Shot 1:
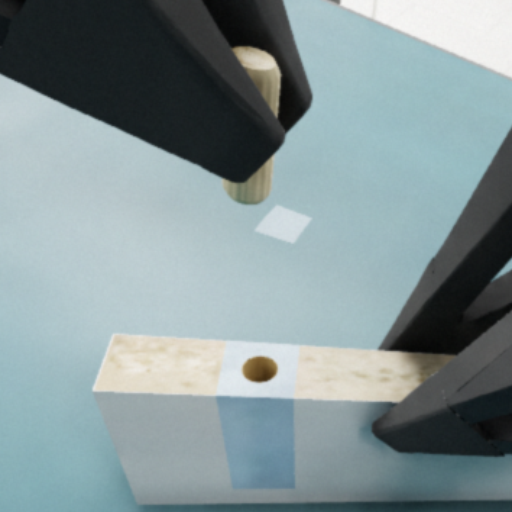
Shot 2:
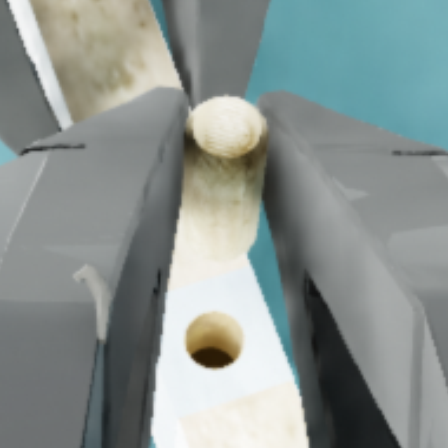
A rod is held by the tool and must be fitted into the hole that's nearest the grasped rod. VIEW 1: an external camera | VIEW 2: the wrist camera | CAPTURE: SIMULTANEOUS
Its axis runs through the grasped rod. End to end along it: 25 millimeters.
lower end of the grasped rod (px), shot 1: [246, 193]
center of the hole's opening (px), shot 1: [260, 369]
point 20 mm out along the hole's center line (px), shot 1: [258, 311]
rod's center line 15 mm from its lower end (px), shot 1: [250, 117]
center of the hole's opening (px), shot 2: [214, 340]
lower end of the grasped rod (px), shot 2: [218, 233]
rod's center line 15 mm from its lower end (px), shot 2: [223, 172]
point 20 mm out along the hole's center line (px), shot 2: [219, 294]
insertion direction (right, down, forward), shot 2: [0.01, 0.33, 0.94]
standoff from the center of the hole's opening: 49 mm
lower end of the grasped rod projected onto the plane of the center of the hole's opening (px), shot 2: [207, 356]
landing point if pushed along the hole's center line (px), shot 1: [252, 363]
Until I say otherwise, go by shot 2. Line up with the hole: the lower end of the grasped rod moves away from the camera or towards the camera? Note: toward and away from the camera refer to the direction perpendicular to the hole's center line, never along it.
away
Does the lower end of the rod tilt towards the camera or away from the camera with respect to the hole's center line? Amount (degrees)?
3.9° towards
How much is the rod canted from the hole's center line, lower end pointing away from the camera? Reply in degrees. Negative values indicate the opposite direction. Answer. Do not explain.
-3.9
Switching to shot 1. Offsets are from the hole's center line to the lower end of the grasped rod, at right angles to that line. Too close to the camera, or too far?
Too far.
